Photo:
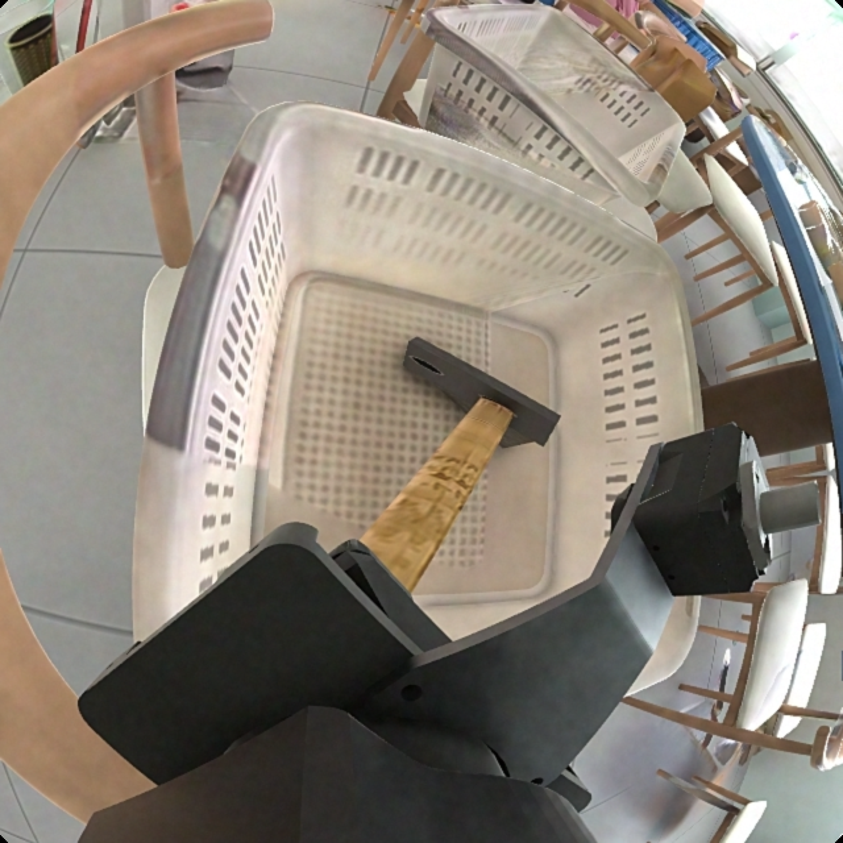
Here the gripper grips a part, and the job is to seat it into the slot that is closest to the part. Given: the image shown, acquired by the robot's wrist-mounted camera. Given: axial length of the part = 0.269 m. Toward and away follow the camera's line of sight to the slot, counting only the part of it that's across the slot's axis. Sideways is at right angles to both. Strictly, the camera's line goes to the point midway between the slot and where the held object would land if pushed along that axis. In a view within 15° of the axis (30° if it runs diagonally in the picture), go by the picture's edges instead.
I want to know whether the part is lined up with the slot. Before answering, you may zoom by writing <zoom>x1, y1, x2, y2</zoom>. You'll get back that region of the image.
<zoom>420, 350, 560, 490</zoom>
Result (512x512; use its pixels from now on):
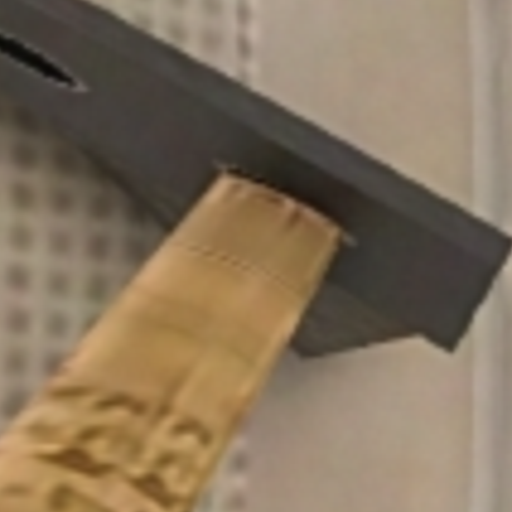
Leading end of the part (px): (284, 201)
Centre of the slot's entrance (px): (284, 202)
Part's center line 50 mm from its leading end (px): (232, 279)
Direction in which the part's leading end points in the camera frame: [0.39, -0.36, 0.85]
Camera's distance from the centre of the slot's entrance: 36.7 cm
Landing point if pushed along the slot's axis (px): (292, 193)
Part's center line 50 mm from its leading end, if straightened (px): (195, 298)
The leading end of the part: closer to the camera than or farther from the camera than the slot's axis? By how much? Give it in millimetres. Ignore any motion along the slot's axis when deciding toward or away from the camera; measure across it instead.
Closer, 3.6 mm
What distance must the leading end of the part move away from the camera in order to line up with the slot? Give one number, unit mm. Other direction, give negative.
3.6
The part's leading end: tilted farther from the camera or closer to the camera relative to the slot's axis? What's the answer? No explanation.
Farther
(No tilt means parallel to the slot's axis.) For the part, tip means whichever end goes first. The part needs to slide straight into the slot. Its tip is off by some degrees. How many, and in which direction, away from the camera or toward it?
11 degrees, away from the camera.
